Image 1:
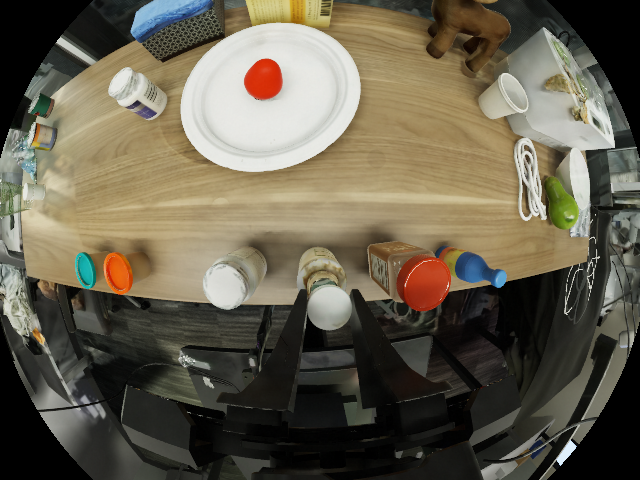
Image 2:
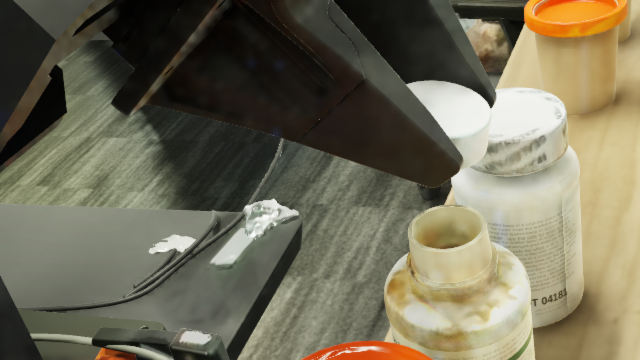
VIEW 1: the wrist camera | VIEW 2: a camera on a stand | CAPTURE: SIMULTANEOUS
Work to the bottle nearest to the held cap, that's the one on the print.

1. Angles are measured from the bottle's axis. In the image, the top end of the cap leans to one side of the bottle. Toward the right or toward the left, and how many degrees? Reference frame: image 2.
Toward the right, 13.6°
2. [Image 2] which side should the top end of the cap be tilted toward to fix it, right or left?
left
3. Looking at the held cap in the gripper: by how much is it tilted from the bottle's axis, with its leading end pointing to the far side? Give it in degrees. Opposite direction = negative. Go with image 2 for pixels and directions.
+5.3
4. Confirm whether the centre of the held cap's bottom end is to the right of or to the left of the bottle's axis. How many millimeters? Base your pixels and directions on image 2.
left, 0.1 mm
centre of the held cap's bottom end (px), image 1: [328, 306]
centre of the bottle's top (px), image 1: [324, 291]
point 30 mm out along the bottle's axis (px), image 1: [327, 307]
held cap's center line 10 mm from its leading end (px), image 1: [329, 308]
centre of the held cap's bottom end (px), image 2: [433, 141]
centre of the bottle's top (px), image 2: [446, 226]
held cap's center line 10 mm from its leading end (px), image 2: [438, 108]
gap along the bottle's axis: 28.0 mm
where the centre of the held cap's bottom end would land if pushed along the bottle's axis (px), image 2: [446, 227]
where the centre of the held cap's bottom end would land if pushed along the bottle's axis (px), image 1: [324, 291]
